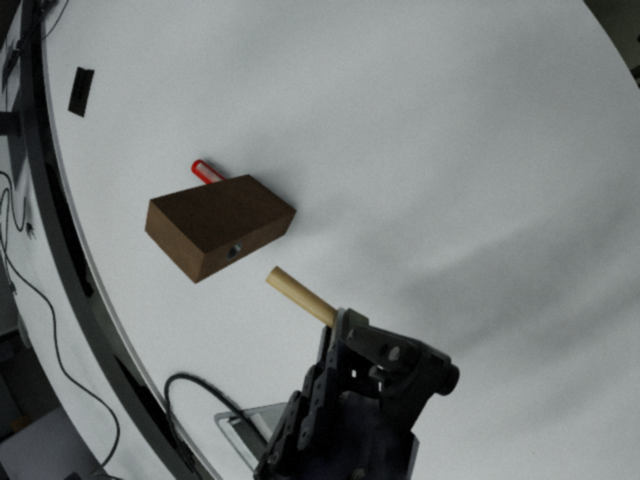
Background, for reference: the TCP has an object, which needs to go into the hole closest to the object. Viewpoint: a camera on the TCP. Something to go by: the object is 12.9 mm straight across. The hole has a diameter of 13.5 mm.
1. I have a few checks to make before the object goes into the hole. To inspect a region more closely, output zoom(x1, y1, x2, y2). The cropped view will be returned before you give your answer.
zoom(200, 180, 340, 320)
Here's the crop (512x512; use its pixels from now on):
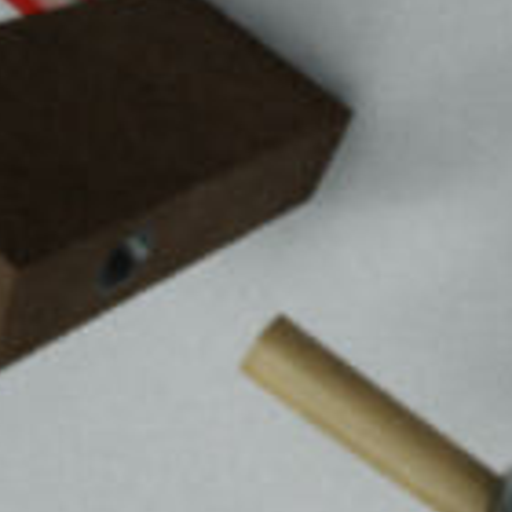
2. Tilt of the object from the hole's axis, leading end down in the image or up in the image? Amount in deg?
3.5° down
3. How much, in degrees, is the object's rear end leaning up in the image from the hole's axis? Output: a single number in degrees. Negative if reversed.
3.5
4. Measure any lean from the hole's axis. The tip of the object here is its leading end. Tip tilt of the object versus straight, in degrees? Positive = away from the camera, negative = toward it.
-6.4°
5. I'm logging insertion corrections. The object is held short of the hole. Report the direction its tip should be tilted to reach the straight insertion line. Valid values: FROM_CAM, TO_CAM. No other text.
FROM_CAM
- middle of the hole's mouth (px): (125, 261)
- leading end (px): (260, 342)
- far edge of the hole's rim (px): (135, 269)
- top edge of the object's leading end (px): (282, 313)
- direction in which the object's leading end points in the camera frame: [-0.81, -0.58, 0.08]
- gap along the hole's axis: 29.9 mm
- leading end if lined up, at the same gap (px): (243, 364)
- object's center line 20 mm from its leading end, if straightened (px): (346, 414)
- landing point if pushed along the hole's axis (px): (141, 239)
